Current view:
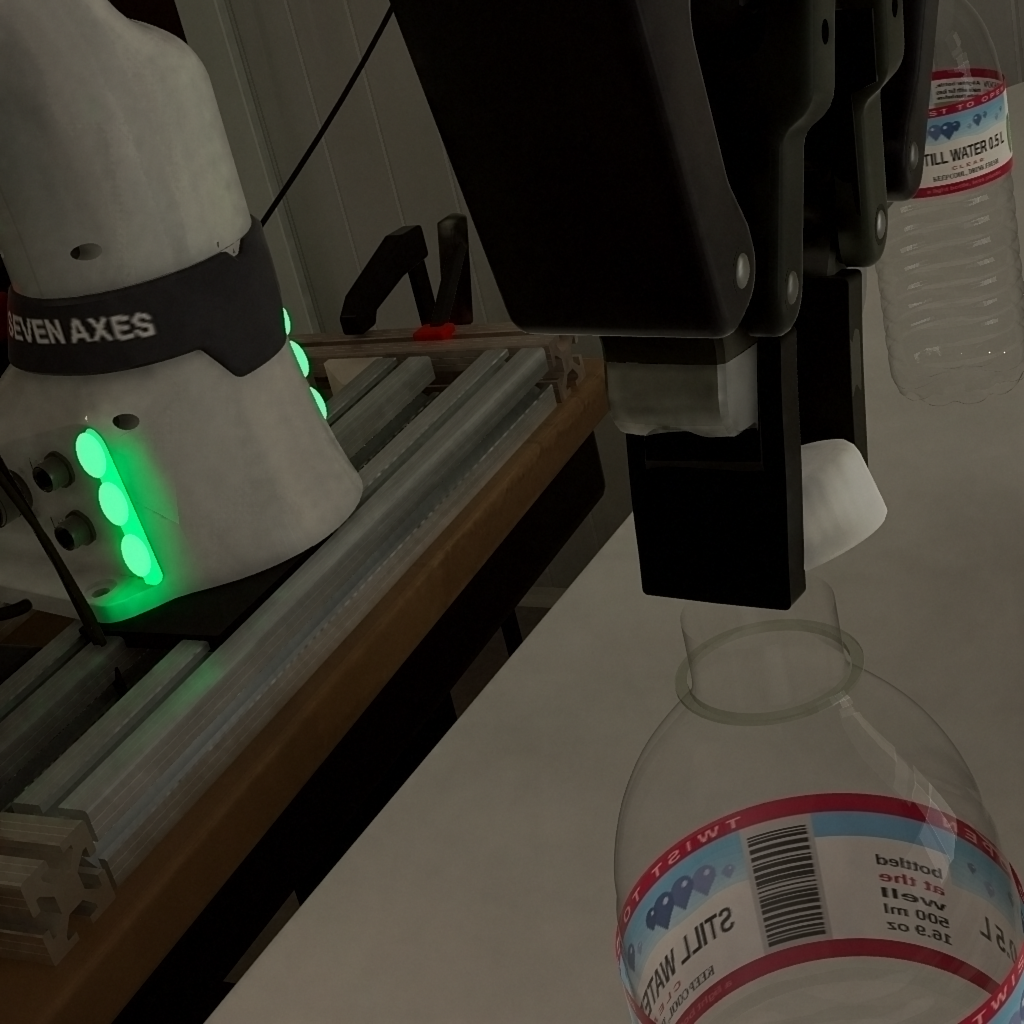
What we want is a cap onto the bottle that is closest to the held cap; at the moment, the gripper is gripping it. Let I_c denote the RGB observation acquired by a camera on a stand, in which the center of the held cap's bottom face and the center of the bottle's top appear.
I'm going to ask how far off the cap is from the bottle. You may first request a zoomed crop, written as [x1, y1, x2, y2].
[544, 420, 1024, 900]
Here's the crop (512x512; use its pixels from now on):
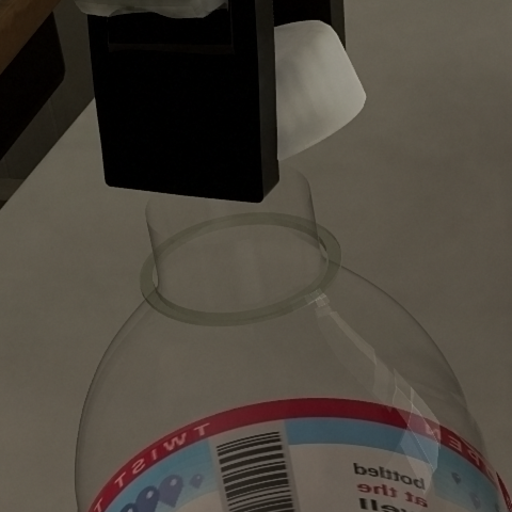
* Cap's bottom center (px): (268, 139)
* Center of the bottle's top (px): (226, 199)
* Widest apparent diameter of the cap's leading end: 213 px
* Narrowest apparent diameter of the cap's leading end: 49 px
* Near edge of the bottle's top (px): (233, 242)
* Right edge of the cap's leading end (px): (367, 97)
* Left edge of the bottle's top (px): (144, 213)
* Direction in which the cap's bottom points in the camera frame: [0.42, 0.90, 0.14]
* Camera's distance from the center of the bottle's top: 24.4 cm
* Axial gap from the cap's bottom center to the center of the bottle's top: 6 mm
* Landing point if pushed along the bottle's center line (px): (274, 178)
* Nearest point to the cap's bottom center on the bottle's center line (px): (219, 161)
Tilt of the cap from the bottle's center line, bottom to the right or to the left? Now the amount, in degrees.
Right, 13 degrees
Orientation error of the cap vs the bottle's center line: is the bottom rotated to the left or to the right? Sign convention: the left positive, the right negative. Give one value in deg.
-13
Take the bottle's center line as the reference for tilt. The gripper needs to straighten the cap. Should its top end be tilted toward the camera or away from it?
toward
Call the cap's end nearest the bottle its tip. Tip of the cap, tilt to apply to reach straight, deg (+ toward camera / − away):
-14°
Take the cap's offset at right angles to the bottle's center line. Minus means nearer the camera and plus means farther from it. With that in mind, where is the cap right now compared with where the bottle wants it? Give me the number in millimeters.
+4 mm
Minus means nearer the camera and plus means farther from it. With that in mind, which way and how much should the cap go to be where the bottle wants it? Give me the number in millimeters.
-4 mm
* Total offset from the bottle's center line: 8 mm
